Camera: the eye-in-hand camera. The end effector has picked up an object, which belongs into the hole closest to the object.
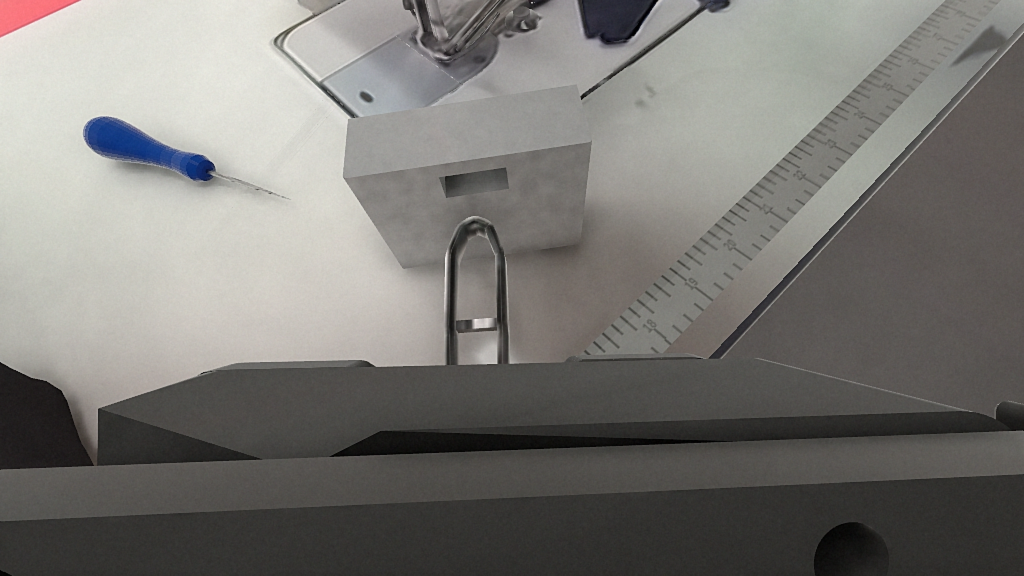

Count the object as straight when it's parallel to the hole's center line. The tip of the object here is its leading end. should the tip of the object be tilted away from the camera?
yes

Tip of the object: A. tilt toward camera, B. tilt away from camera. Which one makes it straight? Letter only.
B

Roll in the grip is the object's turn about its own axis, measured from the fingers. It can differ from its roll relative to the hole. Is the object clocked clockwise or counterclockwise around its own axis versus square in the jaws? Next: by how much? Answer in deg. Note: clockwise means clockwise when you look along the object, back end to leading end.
8° counterclockwise

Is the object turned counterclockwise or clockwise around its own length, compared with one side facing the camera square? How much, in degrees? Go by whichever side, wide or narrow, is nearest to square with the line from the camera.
10° counterclockwise

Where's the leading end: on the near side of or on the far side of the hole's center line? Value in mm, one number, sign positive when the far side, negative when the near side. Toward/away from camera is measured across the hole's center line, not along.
12.1

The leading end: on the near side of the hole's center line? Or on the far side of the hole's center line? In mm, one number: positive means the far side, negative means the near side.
12.1

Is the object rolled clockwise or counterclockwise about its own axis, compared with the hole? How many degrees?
0°

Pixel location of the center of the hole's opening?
(475, 183)

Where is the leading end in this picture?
(476, 221)

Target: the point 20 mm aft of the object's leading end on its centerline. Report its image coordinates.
(475, 274)

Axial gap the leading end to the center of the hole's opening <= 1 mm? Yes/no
No

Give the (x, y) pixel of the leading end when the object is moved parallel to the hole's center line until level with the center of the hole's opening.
(475, 206)

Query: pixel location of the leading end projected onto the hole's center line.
(476, 199)

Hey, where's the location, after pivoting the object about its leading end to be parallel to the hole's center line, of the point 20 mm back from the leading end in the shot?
(481, 272)
